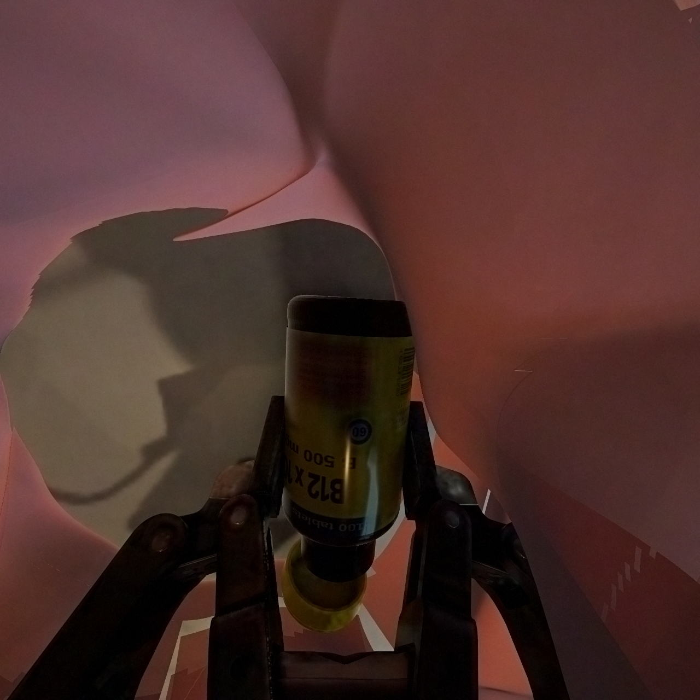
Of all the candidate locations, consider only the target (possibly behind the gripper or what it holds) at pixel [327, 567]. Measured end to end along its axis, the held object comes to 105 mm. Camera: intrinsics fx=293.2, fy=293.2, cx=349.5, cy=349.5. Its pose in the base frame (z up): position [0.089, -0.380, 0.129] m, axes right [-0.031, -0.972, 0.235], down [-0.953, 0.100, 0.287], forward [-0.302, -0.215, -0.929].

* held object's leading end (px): [338, 548]
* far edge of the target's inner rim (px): [337, 539]
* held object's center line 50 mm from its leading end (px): [345, 437]
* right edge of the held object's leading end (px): [374, 556]
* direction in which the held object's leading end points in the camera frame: [-0.06, 0.99, 0.15]
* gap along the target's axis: 22.9 mm
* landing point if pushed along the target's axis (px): [324, 589]
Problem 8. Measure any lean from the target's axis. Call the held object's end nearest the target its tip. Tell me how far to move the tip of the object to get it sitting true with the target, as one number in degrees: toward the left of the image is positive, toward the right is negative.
13°
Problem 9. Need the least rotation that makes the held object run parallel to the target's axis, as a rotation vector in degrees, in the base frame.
[-2, -7, -11]
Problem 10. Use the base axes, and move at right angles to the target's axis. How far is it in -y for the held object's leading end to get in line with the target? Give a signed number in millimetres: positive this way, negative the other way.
2.9
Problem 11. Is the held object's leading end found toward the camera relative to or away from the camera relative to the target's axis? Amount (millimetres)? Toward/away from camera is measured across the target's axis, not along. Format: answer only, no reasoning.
toward, 10.0 mm
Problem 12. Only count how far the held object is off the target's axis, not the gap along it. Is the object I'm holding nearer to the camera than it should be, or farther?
It's nearer than it should be.
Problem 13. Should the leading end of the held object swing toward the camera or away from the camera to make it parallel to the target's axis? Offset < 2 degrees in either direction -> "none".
none
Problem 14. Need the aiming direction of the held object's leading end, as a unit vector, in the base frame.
[-0.98, 0.13, 0.13]
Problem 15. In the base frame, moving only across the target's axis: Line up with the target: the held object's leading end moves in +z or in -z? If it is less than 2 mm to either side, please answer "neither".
-z
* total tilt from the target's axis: 13 degrees
